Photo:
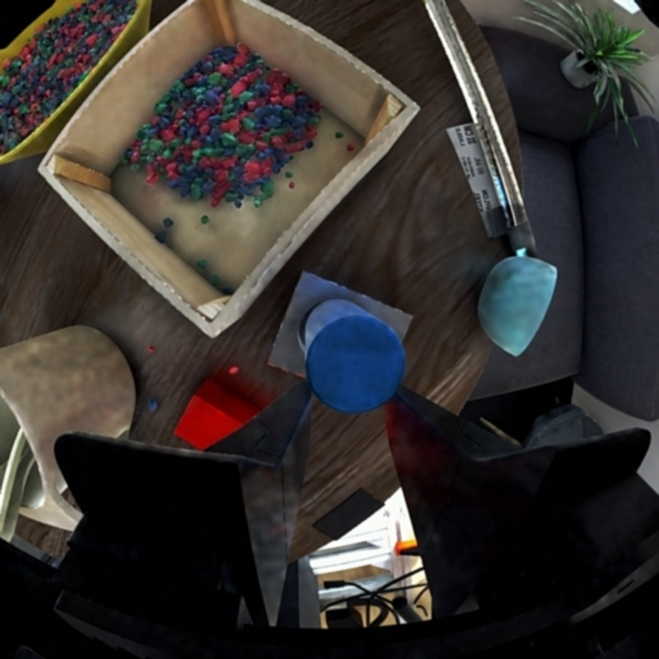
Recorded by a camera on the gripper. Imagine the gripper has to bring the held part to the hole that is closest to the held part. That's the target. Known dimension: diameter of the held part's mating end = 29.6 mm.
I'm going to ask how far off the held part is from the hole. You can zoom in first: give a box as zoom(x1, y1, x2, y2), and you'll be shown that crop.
zoom(280, 250, 410, 380)
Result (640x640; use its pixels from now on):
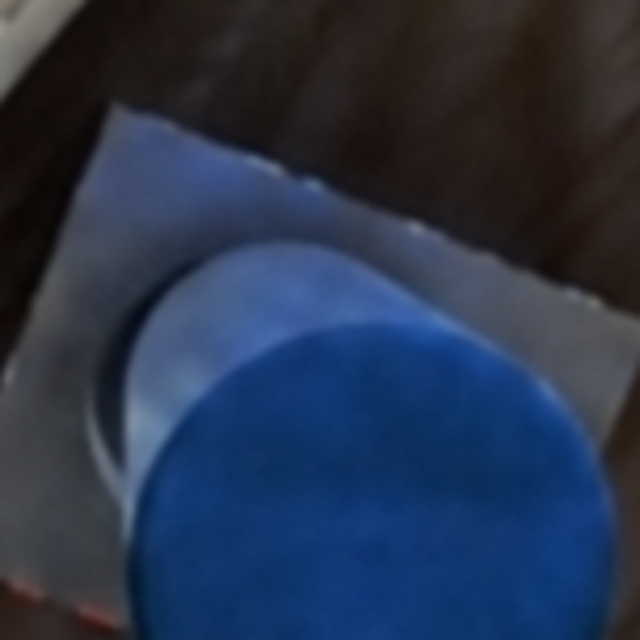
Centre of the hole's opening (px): [247, 412]
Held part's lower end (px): [281, 397]
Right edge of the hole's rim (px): [404, 410]
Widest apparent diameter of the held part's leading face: 312 px
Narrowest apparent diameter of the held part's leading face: 304 px
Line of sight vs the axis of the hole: 12°
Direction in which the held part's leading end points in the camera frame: [-0.07, -0.16, 0.98]

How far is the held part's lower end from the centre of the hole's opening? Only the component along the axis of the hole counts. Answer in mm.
Unclear from nearly end-on: roughly 0 to 8 mm. A look from the side would help.
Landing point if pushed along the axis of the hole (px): [279, 393]
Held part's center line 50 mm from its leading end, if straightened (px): [361, 537]

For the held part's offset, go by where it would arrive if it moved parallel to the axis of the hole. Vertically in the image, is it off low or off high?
High

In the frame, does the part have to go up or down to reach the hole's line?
It has to go down in the frame.

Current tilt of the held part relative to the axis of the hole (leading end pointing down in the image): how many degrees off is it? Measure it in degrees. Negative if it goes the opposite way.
1

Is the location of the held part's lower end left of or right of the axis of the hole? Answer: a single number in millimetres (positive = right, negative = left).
3.0
